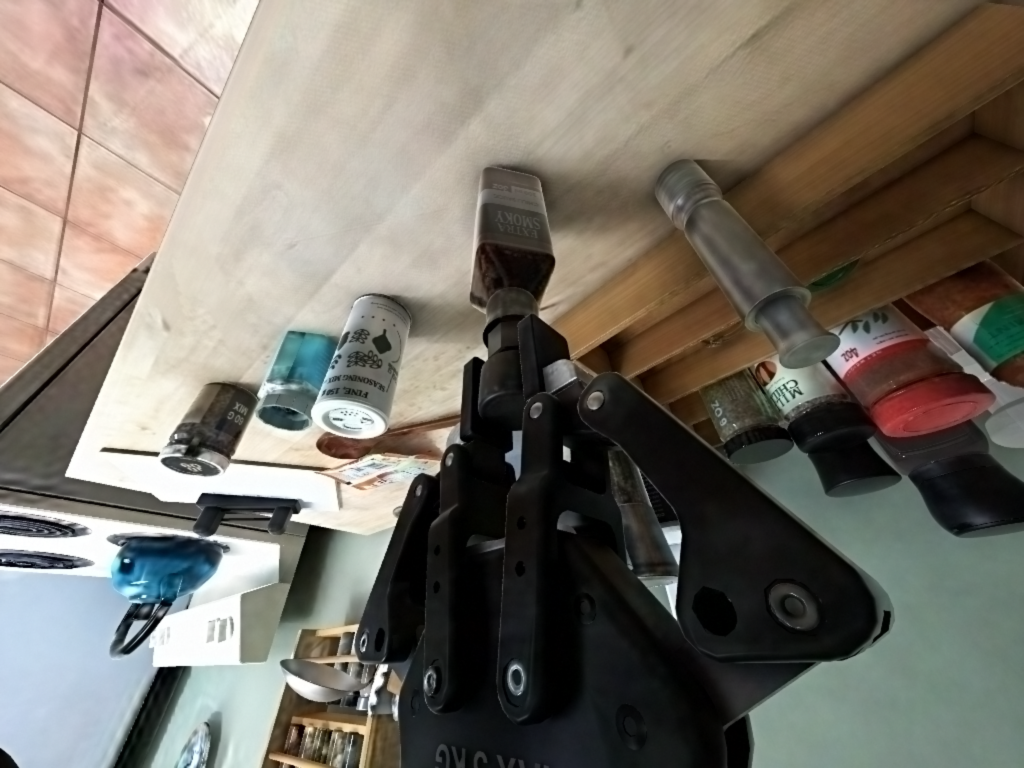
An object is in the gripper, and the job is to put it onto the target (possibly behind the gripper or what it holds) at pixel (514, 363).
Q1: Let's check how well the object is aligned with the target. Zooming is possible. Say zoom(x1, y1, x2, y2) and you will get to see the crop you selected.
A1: zoom(420, 300, 560, 440)
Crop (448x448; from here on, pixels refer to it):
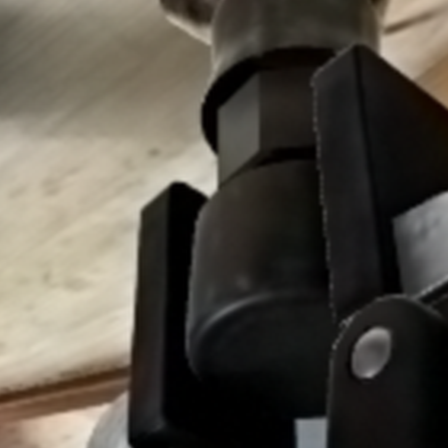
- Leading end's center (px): (304, 235)
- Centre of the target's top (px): (301, 202)
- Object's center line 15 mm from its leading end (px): (308, 336)
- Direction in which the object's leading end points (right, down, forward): [-0.02, -0.78, 0.62]
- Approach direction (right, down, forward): [-0.03, -0.79, 0.61]
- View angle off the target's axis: 49°
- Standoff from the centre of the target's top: 7.6 mm
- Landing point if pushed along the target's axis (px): (302, 189)
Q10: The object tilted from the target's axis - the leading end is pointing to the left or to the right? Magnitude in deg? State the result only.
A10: Right, 1°
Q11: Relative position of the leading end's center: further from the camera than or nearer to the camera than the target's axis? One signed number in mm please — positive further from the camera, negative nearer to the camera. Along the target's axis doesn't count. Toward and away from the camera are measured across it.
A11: -2.5
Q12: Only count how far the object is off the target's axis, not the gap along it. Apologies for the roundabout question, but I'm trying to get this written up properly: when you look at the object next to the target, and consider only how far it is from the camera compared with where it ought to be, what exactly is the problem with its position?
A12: It's too close to the camera
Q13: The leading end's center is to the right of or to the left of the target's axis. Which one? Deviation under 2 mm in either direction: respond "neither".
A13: neither
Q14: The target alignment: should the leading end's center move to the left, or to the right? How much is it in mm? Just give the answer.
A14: Left, 0.1 mm
